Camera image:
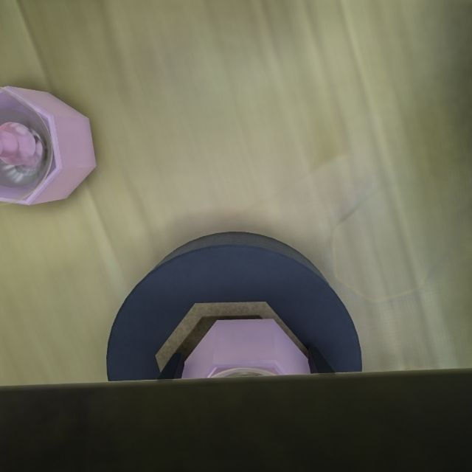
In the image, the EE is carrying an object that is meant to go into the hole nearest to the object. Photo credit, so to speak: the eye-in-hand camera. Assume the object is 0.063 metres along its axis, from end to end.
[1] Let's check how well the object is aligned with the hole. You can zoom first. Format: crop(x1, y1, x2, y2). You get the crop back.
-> crop(130, 212, 390, 472)
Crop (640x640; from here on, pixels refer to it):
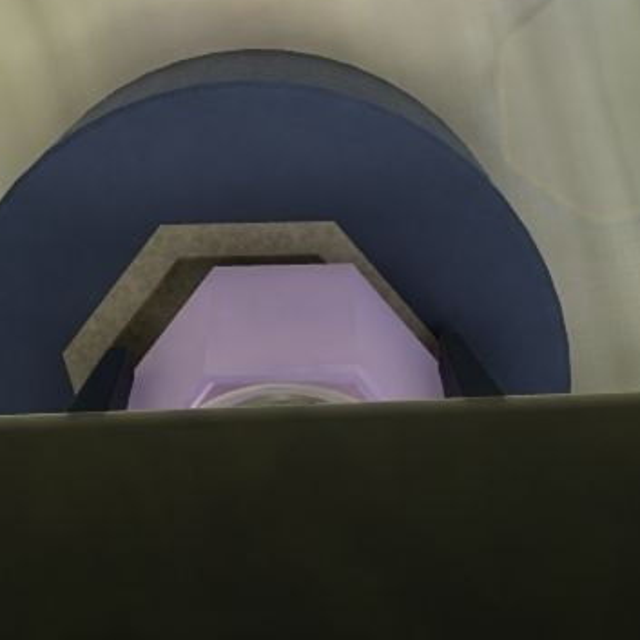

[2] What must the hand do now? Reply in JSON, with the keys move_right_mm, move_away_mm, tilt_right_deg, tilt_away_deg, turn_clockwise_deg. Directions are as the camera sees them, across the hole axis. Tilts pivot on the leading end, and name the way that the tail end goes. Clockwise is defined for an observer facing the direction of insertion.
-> {"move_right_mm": -5.6, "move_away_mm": 0.0, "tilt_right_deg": -1, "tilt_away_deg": 1, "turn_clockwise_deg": 0}
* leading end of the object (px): (286, 396)
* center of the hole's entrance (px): (253, 391)
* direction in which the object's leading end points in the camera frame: [0.02, -0.14, 0.99]
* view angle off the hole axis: 29°
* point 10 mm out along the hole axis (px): (250, 423)
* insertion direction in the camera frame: [0.03, -0.16, 0.99]
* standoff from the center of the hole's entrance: 1 mm
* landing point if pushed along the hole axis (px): (287, 393)
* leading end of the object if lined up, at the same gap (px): (252, 394)
